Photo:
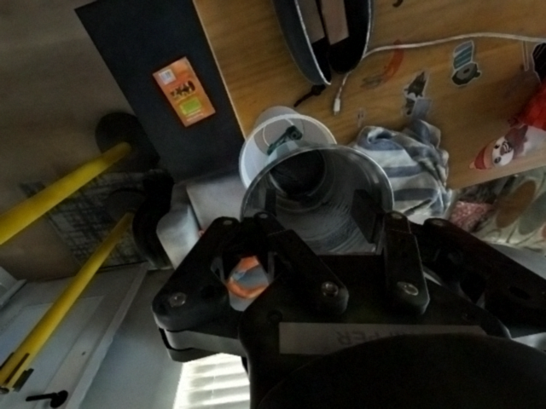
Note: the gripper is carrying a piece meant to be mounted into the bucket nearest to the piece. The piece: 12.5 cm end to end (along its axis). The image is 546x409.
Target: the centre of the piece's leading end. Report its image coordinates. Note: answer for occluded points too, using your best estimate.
x=295, y=168
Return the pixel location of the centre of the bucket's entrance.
x=289, y=167
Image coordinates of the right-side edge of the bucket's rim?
x=336, y=150
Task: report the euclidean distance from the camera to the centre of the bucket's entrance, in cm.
26.3 cm
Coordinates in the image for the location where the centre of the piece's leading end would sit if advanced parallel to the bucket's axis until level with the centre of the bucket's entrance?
x=294, y=167
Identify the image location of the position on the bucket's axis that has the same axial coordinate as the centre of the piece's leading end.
x=290, y=169
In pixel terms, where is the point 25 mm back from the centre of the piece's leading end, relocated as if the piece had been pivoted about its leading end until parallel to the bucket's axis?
x=299, y=178
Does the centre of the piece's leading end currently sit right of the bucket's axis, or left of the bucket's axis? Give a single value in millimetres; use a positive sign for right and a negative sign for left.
5.8
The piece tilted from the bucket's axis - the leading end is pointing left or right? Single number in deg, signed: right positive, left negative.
1
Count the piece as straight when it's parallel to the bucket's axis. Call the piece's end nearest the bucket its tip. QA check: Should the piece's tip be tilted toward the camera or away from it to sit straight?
The tip should be tilted 9° toward the camera.
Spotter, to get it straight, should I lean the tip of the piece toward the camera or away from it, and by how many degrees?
Toward the camera, 9°
